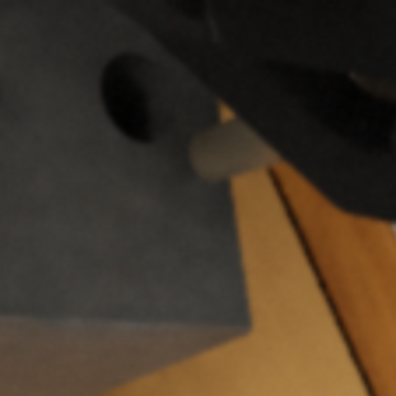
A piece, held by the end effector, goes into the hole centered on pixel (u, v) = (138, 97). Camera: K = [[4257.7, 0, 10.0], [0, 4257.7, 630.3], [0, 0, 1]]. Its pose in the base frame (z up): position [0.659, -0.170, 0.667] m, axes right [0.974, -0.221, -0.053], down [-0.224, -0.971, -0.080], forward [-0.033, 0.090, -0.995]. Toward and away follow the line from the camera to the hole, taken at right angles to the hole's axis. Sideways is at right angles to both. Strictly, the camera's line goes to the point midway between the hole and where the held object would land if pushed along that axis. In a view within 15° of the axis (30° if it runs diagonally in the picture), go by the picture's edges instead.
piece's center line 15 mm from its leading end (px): (309, 120)
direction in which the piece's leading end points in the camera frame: [-0.58, 0.13, 0.80]
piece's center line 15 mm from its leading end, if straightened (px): (312, 108)
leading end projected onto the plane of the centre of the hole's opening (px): (185, 167)
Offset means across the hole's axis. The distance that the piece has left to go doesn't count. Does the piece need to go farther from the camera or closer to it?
Closer to the camera, by 2 mm.
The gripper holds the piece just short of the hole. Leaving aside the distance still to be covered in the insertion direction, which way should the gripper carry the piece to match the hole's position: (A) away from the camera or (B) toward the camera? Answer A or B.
B
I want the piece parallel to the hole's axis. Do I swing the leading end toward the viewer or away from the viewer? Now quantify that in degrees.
4° toward
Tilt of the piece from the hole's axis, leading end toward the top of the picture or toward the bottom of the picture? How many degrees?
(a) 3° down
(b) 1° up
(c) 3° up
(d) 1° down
c
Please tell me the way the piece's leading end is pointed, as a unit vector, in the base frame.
[-0.62, 0.08, -0.78]
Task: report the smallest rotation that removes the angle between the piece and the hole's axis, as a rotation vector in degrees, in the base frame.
[-3, 2, 3]
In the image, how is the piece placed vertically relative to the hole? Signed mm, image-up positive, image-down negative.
-8 mm
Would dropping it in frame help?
No
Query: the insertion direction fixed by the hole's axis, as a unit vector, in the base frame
[-0.66, 0.00, -0.75]
